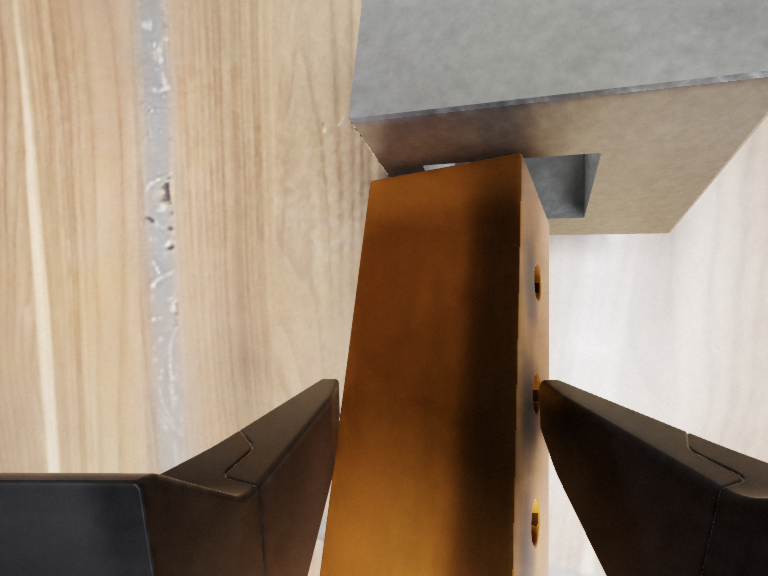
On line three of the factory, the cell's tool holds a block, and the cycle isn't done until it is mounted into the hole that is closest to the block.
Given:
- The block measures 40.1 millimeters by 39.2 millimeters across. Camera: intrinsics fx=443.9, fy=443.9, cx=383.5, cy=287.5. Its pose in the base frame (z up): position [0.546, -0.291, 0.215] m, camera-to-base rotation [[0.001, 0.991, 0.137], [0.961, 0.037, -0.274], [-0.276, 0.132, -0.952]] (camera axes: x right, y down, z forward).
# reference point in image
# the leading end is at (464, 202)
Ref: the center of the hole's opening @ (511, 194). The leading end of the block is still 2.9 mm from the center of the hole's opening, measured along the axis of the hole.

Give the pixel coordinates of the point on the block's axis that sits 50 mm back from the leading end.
(453, 380)
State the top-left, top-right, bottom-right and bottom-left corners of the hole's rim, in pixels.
(422, 165), (601, 152), (584, 217), (451, 221)
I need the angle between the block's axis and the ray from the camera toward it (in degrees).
62 degrees
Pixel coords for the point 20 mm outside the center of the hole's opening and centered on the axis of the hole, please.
(508, 262)
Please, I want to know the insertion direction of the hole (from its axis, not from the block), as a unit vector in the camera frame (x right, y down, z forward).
[0.09, -0.98, 0.19]
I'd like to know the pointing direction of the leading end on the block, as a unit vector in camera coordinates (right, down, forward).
[0.11, -0.95, 0.28]
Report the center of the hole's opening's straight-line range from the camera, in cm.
13.3 cm
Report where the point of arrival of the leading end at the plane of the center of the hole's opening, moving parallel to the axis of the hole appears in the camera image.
(464, 193)
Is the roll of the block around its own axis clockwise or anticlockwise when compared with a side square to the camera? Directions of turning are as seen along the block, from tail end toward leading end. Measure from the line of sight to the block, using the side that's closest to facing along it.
anticlockwise
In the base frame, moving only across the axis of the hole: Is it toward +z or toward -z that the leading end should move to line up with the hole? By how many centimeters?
-z, 0.13 cm
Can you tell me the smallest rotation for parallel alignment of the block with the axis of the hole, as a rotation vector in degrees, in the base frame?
[0, 5, -1]
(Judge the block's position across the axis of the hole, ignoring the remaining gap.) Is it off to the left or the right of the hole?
left
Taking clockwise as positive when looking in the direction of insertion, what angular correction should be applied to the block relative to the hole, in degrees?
10°
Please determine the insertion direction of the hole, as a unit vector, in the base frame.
[-0.94, 0.00, -0.34]
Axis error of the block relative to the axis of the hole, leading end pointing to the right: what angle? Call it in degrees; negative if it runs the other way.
0
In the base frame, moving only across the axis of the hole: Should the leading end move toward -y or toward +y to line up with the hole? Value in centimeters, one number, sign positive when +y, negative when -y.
1.27
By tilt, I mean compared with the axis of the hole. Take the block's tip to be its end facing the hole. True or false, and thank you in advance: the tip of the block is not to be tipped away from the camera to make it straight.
True
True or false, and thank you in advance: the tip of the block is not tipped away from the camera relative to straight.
False
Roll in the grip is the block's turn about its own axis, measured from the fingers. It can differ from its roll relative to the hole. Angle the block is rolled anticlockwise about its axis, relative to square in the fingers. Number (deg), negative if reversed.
28
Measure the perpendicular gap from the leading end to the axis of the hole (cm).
1.28 cm
